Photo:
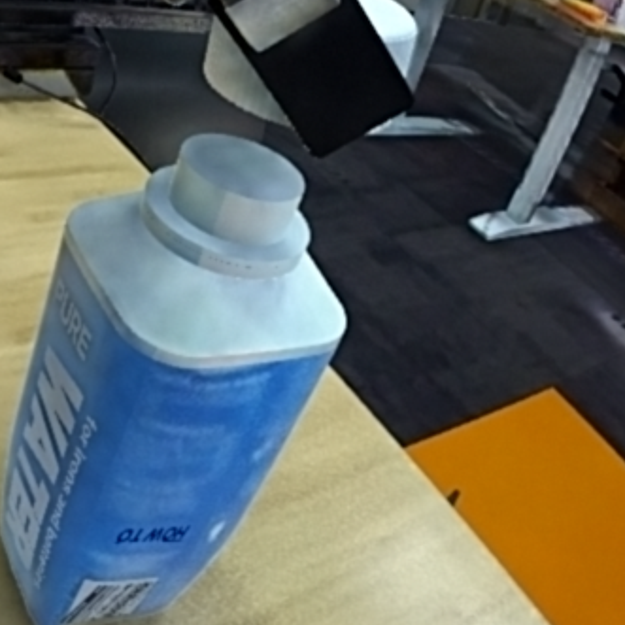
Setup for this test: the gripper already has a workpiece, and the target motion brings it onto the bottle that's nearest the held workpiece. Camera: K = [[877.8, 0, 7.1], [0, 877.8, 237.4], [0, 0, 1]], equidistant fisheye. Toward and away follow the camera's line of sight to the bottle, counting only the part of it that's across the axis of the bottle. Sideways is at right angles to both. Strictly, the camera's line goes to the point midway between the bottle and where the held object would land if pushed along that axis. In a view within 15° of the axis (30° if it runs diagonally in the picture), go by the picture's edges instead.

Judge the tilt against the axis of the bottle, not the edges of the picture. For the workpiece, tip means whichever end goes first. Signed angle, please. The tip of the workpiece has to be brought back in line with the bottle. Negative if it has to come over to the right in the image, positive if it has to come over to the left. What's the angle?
5°
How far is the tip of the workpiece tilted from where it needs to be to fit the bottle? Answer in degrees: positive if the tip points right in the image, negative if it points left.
+5°
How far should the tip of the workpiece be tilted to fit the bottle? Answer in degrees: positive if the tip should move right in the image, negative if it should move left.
-5°
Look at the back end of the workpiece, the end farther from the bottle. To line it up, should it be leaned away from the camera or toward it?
Away
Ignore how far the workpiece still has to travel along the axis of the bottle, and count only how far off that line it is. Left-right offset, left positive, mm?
-5.7 mm
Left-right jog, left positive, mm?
5.7 mm
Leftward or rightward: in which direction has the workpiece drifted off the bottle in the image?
Rightward
